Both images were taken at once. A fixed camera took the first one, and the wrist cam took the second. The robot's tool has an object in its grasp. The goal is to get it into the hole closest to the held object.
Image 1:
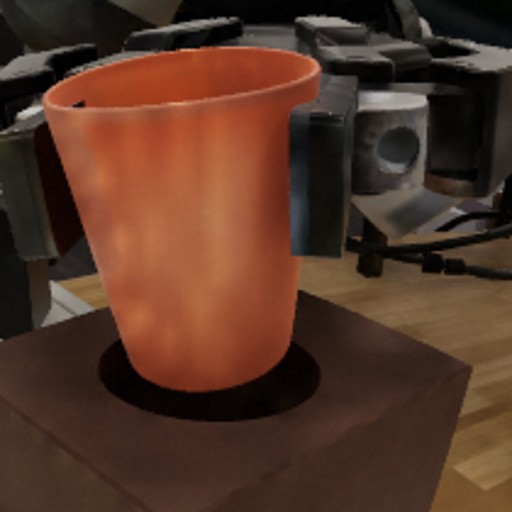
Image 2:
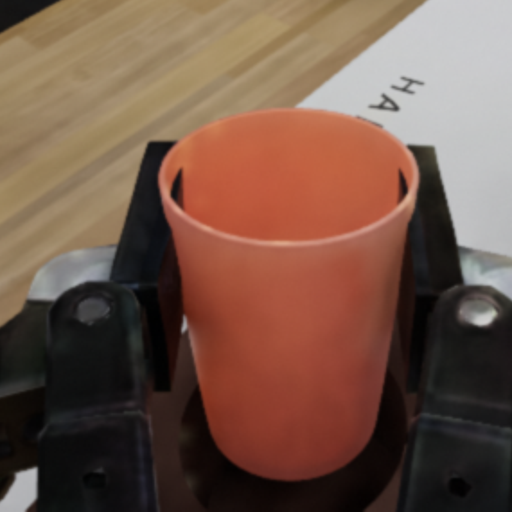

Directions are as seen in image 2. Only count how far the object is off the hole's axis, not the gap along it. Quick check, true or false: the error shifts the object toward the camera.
True

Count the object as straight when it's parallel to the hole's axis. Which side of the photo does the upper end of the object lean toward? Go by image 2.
The right.

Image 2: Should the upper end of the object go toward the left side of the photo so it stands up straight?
Yes

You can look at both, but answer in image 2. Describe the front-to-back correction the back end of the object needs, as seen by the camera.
Leaning toward the camera
